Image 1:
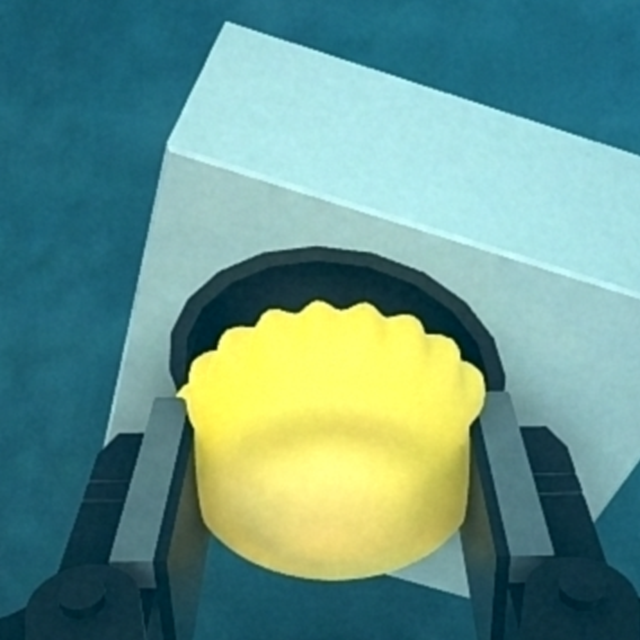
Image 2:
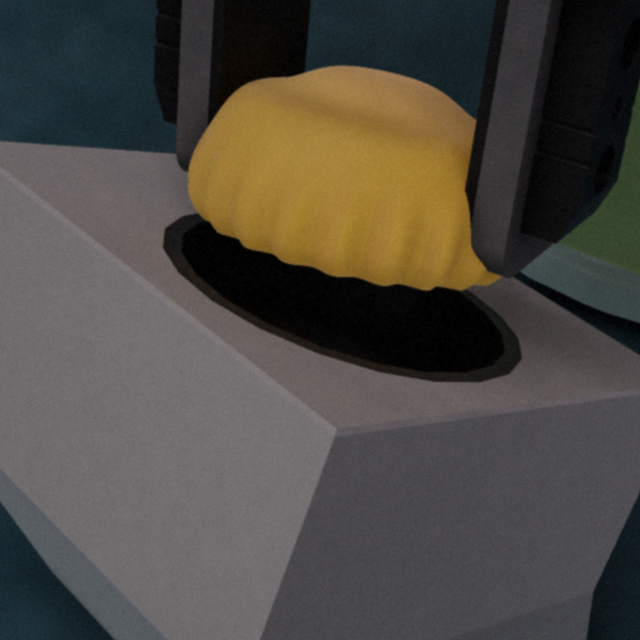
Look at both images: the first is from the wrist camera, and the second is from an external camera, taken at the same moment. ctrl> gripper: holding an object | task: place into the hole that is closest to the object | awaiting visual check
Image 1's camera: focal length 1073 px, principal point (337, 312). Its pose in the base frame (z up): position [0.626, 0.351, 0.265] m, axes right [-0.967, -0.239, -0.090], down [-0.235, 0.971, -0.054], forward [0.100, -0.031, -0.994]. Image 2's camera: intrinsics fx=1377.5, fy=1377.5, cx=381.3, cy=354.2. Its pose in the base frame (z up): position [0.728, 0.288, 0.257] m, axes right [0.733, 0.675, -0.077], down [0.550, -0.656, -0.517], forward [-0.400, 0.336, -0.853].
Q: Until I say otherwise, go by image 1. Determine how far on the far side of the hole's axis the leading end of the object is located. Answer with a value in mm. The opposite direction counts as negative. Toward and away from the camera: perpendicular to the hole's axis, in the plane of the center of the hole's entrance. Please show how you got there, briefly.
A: Image 1: leading end at (333, 408), hole at (334, 382)
Image 2: leading end at (351, 239), hole at (345, 289)
Let g be the gap along the axis, d the offset away from image 1's camera, and s the offset to the right in image 1
s ≈ 0.6 mm
In image 1 it looks 3.8 mm out along the axis: 0.7 g + 0.71 d = 3.8
In image 2 it looks 6.7 mm out along the axis: 0.95 g + 0.27 d + 0.17 s = 6.7
Solving: g = 7.5 mm, d = -2.1 mm
Final answer: -2.1
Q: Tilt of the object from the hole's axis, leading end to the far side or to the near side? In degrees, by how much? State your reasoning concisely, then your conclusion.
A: Leading end at (333, 408)
20 mm back along its center line: (333, 513)
If it were straight, that would be at (314, 513)
The difference has a component of 1.8 px to the near side
At about 4.68 px/mm, that's 1.8 / 4.68 = 0.4 mm
Its rear end leans asin(0.4 / 20) = 1° that way, so its leading end points to the far side
Final answer: 1 degree to the far side
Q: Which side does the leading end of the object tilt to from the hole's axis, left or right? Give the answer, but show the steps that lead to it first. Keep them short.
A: Leading end at (333, 408)
20 mm back along its center line: (333, 513)
If it were straight, that would be at (314, 513)
The difference has a component of 19.1 px right
At about 7.37 px/mm, that's 19.1 / 7.37 = 2.6 mm
Its rear end leans asin(2.6 / 20) = 7° that way, so its leading end points left
Final answer: left
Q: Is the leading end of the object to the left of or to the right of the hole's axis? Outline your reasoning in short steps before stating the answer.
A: Leading end at (333, 408), hole at (334, 382)
Gap along the axis ≈ 7.6 mm
Pushed straight in, it lands at (340, 374)
Its miss has a component of 4.0 px right
Scale that way ≈ 6.41 px/mm
Offset = 4.0 / 6.41 = 0.6 mm
Final answer: right
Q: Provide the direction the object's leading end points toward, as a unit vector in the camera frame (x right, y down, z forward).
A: [0.00, -0.64, 0.76]
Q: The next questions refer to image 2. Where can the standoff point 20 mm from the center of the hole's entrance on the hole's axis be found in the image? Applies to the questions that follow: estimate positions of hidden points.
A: (392, 158)
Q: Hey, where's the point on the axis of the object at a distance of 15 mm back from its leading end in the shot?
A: (374, 133)
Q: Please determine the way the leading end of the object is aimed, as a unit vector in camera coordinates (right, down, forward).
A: [-0.21, 0.93, 0.31]
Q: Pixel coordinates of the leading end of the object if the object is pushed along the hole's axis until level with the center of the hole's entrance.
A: (333, 289)
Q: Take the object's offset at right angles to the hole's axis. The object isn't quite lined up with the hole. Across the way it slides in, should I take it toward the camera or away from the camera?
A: away
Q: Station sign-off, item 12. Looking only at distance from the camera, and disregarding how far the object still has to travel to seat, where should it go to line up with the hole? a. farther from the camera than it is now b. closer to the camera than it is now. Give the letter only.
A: a
